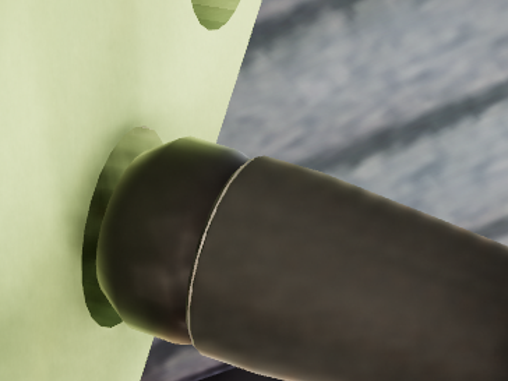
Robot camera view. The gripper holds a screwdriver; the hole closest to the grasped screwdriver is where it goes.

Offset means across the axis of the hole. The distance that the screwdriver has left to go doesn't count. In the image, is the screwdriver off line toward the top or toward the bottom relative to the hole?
Toward the top
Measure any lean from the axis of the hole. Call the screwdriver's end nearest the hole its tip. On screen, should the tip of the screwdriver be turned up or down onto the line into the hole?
down
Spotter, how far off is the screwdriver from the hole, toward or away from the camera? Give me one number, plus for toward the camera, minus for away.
+6.4 mm
